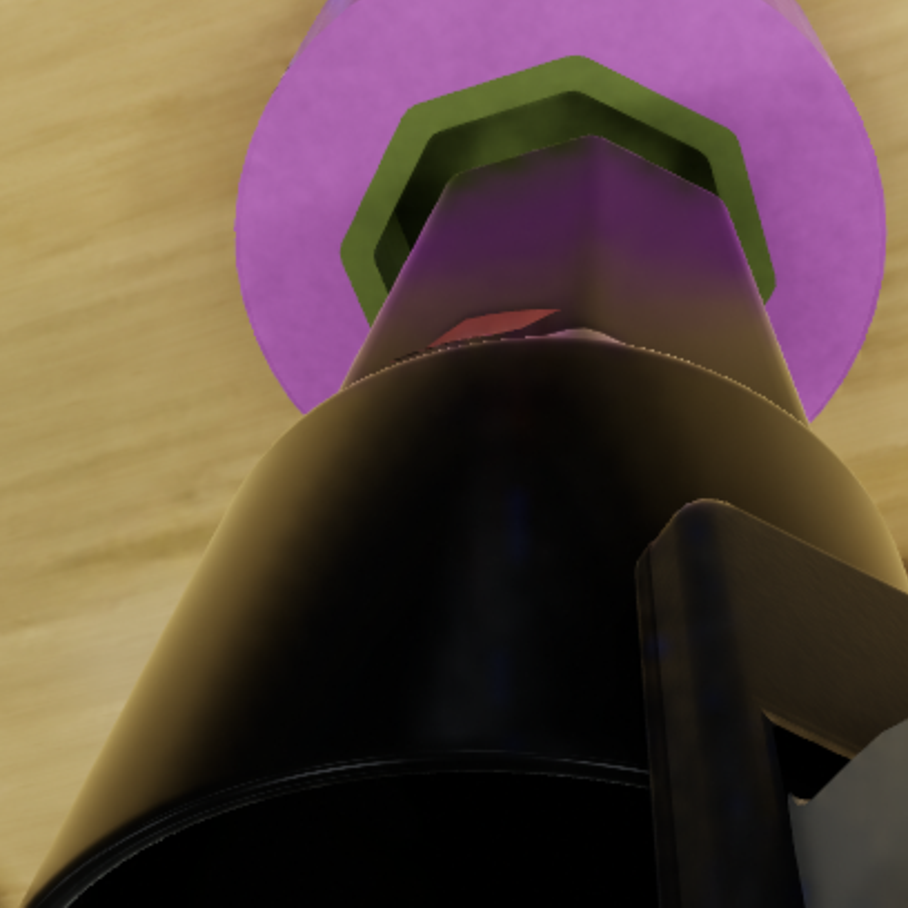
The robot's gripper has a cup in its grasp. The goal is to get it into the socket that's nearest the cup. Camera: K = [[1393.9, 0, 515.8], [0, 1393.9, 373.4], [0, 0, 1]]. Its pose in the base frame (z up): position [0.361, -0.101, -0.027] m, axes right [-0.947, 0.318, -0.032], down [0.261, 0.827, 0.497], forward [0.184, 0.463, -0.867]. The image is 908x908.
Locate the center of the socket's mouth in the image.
(557, 269)
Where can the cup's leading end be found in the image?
(575, 304)
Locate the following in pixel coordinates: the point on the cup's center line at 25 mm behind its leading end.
(569, 389)
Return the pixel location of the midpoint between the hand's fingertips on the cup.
(508, 836)
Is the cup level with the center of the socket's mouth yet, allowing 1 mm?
no
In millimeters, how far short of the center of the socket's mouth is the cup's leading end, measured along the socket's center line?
15.7 mm
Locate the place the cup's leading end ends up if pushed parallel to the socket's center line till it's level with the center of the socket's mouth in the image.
(574, 259)
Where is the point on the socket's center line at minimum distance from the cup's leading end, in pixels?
(557, 314)
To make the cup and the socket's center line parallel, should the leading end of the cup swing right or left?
left
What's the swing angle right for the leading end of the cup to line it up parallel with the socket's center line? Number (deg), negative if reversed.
-2.0
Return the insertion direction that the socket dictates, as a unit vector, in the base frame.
[0.00, 0.00, -1.00]
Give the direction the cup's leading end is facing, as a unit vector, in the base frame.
[-0.03, 0.01, -1.00]
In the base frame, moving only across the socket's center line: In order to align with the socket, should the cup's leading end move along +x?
yes
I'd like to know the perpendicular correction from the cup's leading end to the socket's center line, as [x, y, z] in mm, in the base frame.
[3.1, 0.7, 0.0]
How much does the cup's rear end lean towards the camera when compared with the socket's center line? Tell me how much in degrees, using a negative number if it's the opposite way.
0.2
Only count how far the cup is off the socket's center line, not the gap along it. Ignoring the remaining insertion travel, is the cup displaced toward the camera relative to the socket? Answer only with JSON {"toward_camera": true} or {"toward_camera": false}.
{"toward_camera": true}
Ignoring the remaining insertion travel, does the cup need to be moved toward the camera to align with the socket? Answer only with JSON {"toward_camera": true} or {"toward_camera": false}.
{"toward_camera": false}
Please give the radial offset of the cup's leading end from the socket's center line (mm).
3.1
